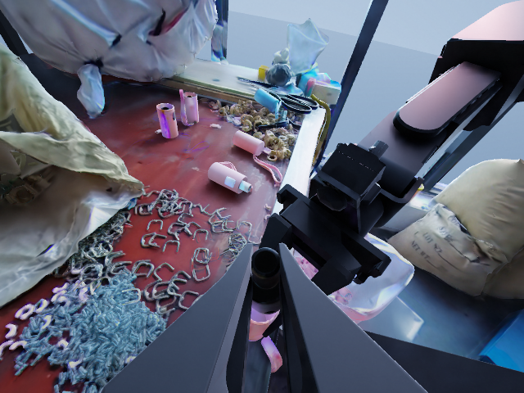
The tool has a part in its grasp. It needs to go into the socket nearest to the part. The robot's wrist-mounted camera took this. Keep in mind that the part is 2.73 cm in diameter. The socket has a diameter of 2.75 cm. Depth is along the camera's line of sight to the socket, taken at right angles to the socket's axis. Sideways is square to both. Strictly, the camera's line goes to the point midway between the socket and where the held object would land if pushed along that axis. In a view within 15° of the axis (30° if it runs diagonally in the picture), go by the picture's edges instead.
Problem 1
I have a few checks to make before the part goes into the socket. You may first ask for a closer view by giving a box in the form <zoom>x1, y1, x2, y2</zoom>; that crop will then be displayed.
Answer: <zoom>210, 220, 340, 350</zoom>
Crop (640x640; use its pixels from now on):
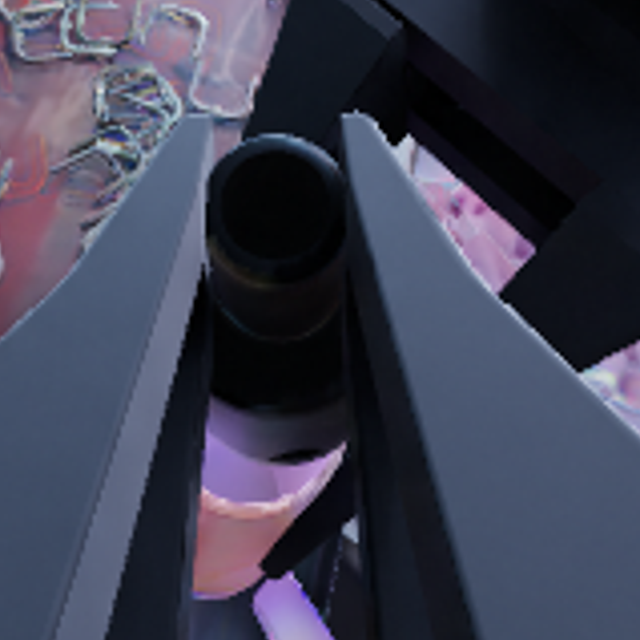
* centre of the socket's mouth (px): [250, 399]
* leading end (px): [281, 352]
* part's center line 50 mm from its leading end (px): [275, 214]
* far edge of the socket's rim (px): [285, 316]
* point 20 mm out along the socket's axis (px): [270, 349]
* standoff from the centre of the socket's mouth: 24 mm
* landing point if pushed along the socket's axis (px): [255, 413]
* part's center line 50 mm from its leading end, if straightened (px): [361, 162]
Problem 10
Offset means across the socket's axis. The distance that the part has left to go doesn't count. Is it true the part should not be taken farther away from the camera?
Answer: No
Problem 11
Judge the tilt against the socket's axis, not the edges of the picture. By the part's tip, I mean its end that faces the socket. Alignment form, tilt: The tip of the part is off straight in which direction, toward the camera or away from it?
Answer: The tip is off straight by 10° away from the camera.
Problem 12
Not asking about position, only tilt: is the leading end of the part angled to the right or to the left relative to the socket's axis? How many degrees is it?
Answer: right, 6 deg
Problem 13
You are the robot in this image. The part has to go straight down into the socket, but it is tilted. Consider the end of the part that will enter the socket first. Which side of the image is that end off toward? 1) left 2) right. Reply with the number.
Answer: 2
